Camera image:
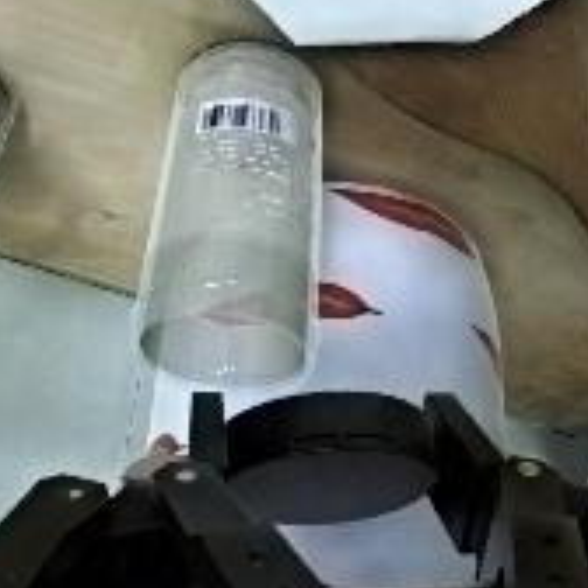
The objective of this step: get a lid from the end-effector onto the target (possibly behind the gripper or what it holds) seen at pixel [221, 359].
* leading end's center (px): x=322, y=440
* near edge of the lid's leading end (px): x=334, y=389
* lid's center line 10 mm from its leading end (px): x=325, y=481
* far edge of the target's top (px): x=224, y=398
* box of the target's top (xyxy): [128, 310, 315, 397]
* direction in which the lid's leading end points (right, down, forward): [0.01, -0.85, 0.52]
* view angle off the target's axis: 63 degrees
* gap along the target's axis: 19.6 mm
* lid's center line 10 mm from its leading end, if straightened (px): x=320, y=481
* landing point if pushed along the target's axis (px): x=326, y=365

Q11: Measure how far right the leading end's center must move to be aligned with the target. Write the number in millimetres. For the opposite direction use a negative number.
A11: -25.7

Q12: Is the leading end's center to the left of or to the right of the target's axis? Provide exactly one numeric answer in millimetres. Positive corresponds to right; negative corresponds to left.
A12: +25.7

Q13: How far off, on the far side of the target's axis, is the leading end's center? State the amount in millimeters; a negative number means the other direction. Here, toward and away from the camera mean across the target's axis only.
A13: -0.7

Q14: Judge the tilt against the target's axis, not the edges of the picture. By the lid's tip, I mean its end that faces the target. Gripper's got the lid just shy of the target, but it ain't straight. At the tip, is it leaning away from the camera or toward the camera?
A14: Away

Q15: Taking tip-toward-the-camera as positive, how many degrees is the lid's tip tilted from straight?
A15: -3 degrees
